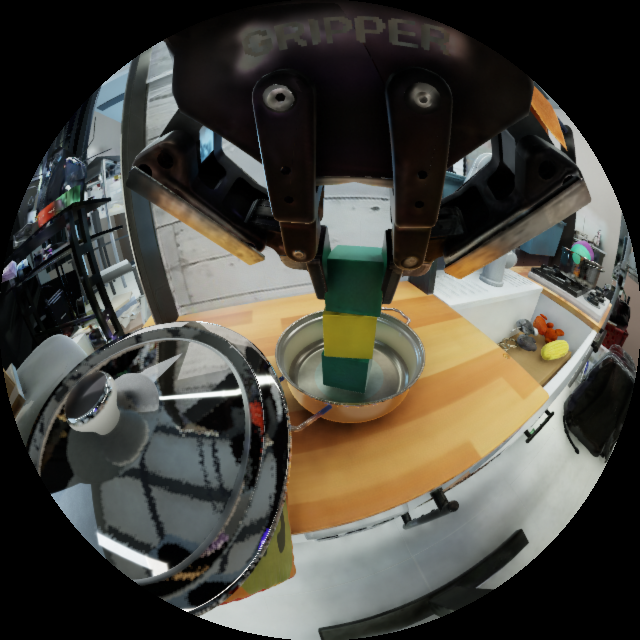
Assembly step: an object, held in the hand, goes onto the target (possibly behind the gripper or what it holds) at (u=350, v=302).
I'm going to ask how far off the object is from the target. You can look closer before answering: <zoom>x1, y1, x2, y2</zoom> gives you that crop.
<zoom>300, 220, 420, 340</zoom>
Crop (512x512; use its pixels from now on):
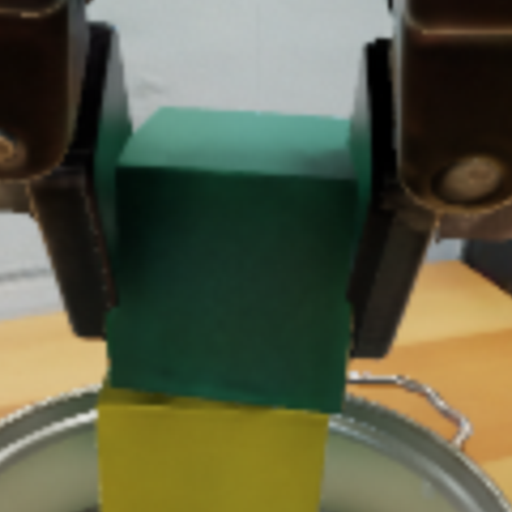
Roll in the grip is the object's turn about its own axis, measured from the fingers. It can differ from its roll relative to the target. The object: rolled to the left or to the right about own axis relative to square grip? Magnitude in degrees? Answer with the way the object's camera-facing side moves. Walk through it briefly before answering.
Across its leading end, its midline runs from (137, 337) to (350, 361)
Square in the fingers, that would run from (134, 344) to (350, 354)
So it's rolled about 7° to the left
=> Left, 7 deg
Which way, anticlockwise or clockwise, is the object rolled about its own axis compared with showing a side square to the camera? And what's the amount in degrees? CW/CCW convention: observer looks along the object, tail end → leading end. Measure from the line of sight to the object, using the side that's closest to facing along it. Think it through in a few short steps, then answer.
Across its leading end, its midline runs from (137, 337) to (350, 361)
Square to the camera, that would run from (134, 345) to (350, 353)
So it's rolled about 8° clockwise
=> Clockwise, 8 deg
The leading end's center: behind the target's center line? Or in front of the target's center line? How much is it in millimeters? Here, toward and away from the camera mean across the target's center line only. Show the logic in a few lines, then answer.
Leading end at (242, 349), target at (217, 353)
Gap along the axis ≈ 1.2 mm
Pushed straight on, it lands at (241, 357)
Its miss has a component of 2.3 px toward the viewer
Scale that way ≈ 3.45 px/mm
Offset = 2.3 / 3.45 = 0.7 mm
=> In front, 0.7 mm
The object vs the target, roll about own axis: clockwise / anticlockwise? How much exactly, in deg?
Clockwise, 8 deg
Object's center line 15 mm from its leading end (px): (245, 244)
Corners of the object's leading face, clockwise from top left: (161, 294), (356, 314), (342, 418), (107, 390)
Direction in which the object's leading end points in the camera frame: [0.05, 0.84, 0.54]
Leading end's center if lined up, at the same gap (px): (217, 345)
